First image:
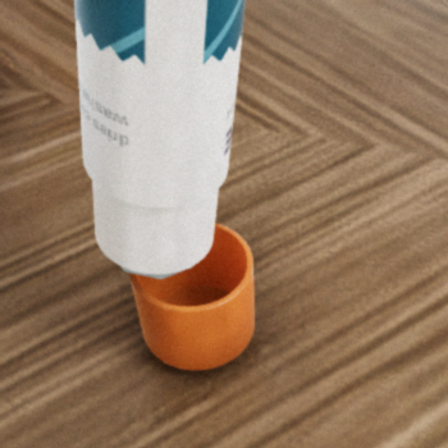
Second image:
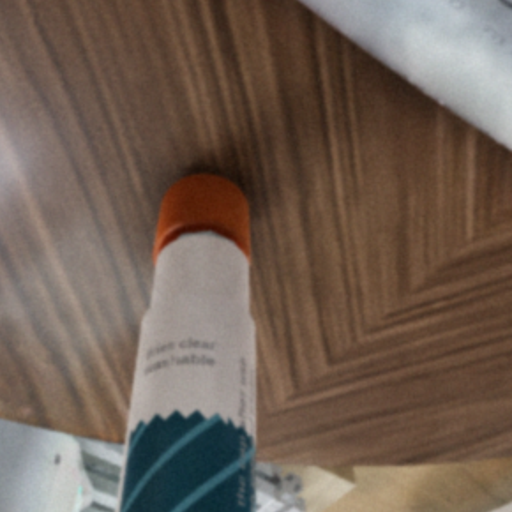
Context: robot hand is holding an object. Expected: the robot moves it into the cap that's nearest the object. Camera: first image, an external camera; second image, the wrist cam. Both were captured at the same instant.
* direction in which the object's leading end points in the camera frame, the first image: [-0.23, 0.64, 0.73]
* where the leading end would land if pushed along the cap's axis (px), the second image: (204, 238)
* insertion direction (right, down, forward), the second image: [-0.03, -0.62, 0.78]
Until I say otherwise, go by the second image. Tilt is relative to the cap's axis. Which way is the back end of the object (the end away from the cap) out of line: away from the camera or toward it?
Away from the camera
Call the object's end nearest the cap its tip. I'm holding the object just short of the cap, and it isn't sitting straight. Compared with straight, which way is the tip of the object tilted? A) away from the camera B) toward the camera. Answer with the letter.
B
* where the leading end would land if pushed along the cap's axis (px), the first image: (159, 269)
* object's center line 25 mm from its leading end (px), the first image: (157, 152)
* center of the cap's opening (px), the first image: (191, 263)
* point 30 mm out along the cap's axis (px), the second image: (196, 338)
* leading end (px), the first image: (155, 245)
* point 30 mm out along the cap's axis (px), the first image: (178, 160)
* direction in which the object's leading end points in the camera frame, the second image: [-0.02, -0.72, 0.69]
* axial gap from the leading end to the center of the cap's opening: 8 mm
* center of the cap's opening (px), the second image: (201, 258)
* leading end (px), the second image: (203, 256)
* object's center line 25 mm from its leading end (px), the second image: (198, 335)
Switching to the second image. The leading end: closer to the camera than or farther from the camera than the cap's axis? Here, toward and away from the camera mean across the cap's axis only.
closer
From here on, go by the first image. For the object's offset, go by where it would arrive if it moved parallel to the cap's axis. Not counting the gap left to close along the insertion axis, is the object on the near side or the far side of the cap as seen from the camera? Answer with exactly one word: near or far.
near
